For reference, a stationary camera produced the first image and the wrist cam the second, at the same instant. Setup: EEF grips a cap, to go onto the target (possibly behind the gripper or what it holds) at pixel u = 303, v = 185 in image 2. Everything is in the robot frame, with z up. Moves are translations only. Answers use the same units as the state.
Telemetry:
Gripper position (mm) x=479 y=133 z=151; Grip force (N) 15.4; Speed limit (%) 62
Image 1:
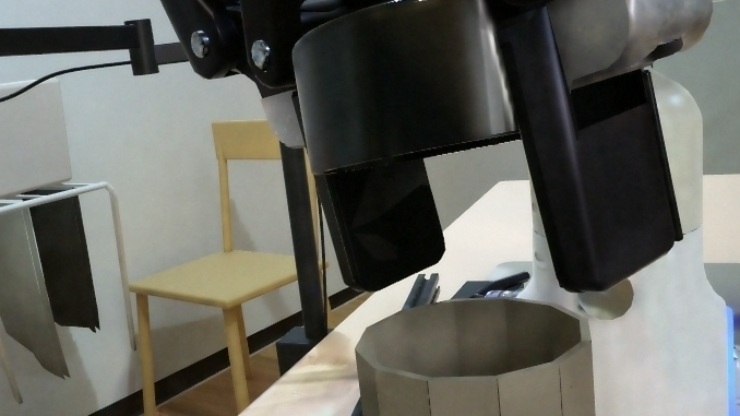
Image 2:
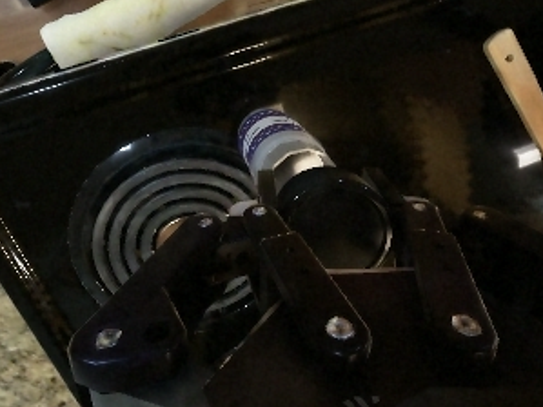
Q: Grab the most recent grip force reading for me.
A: 15.4 N

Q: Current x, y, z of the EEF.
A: x=479 y=133 z=151

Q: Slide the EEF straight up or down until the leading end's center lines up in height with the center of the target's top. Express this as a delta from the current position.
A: x=0 y=0 z=-30
